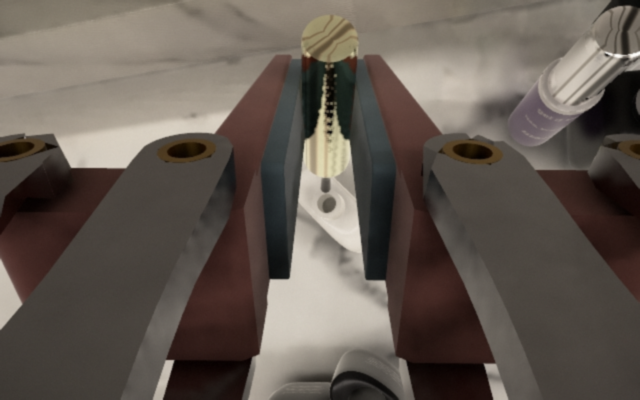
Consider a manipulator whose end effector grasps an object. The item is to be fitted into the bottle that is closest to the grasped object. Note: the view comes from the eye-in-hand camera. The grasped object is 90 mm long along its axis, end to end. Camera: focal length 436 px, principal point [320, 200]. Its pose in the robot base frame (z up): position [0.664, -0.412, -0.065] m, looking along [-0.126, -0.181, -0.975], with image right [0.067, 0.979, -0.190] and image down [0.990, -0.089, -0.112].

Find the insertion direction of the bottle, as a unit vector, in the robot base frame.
[0.00, 0.00, -1.00]
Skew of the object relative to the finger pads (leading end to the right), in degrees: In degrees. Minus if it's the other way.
0
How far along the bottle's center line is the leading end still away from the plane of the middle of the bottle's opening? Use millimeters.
Can't tell exactly from nearly end-on: about 0 to 4 mm. A look from the side would help.
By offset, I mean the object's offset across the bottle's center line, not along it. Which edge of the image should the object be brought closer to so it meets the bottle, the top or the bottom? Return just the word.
bottom
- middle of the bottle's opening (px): [326, 203]
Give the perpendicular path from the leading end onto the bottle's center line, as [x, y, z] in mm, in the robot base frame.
[5.9, -0.2, 0.0]
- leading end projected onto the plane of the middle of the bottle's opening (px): [325, 187]
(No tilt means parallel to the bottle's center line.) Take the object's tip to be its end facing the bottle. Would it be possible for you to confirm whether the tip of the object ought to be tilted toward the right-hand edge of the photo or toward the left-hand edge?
It ought to be tilted toward the right-hand edge.
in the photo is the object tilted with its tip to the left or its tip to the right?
left
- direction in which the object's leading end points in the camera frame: [0.00, 0.26, 0.97]
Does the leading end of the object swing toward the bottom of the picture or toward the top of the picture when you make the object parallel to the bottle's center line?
up
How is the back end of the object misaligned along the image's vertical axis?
Tilted up
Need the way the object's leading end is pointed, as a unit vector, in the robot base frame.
[0.14, -0.19, -0.97]
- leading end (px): [325, 187]
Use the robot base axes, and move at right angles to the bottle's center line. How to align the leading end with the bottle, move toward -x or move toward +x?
+x
